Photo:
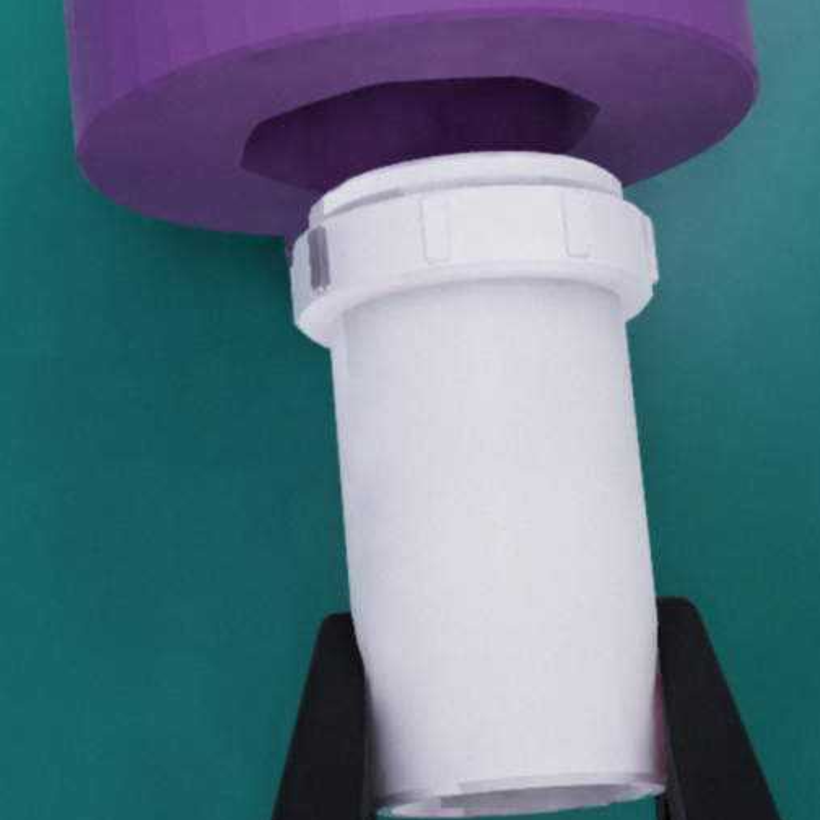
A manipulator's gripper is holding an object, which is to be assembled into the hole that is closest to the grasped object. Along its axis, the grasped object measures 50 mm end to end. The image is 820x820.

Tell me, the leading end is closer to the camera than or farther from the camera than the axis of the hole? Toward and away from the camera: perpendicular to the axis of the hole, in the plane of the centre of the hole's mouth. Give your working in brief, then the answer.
Leading end at (464, 197), hole at (418, 137)
Gap along the axis ≈ 7.0 mm
Pushed straight in, it lands at (455, 119)
Its miss has a component of 13.9 px closer to the camera
Scale that way ≈ 3.56 px/mm
Offset = 13.9 / 3.56 = 3.9 mm
Answer: closer
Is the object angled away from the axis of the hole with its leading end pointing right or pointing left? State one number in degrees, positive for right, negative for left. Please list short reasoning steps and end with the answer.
Leading end at (464, 197)
50 mm back along its center line: (521, 795)
If it were straight, that would be at (535, 794)
The difference has a component of 14.4 px left
At about 12.56 px/mm, that's 14.4 / 12.56 = 1.1 mm
Its tail end leans asin(1.1 / 50) = 1° that way, so its leading end points right
Answer: 1
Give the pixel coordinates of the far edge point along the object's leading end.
(468, 240)
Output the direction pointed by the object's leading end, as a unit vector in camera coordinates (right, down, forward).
[-0.07, -0.95, 0.31]
